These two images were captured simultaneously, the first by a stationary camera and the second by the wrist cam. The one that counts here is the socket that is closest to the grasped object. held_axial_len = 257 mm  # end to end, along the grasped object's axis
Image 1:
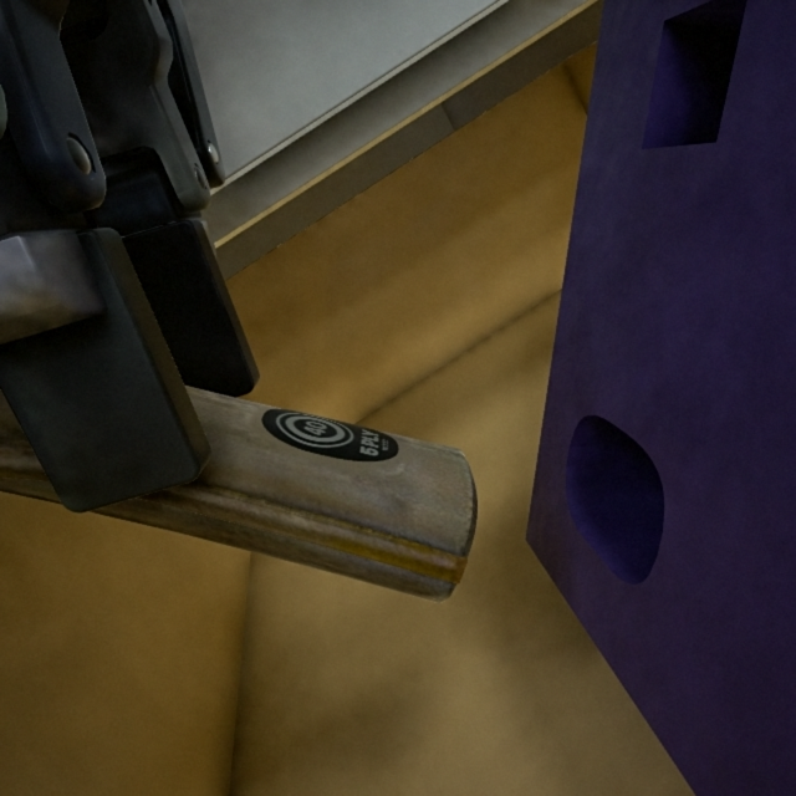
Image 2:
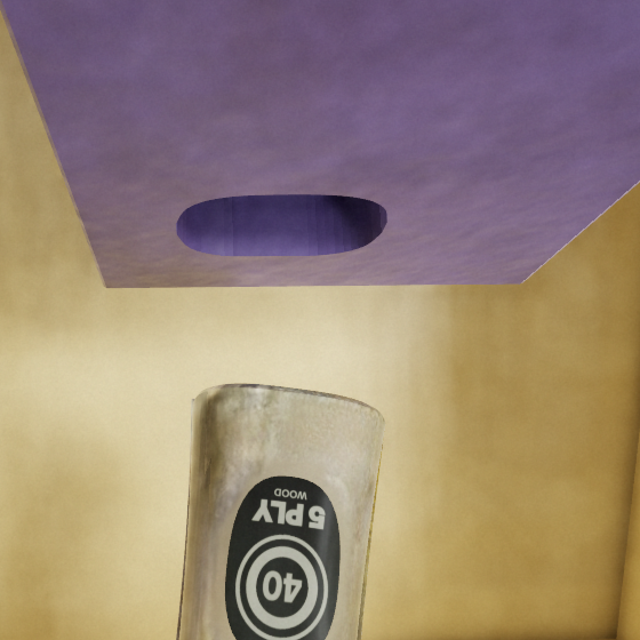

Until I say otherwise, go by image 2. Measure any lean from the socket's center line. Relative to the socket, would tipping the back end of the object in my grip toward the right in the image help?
Yes
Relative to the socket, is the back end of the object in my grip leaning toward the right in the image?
No
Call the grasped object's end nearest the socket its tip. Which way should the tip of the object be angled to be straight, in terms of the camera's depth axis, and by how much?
Toward the camera, 14°
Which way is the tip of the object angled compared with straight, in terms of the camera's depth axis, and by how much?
Away from the camera, 14°
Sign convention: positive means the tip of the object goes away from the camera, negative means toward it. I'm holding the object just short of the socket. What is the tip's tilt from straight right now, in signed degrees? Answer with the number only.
14
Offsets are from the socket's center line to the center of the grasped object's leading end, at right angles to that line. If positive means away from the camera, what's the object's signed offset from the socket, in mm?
+4.8 mm
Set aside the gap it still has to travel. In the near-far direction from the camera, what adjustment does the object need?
Move it nearer the camera.
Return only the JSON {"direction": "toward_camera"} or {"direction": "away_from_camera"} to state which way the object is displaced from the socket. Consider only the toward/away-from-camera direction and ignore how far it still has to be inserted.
{"direction": "away_from_camera"}
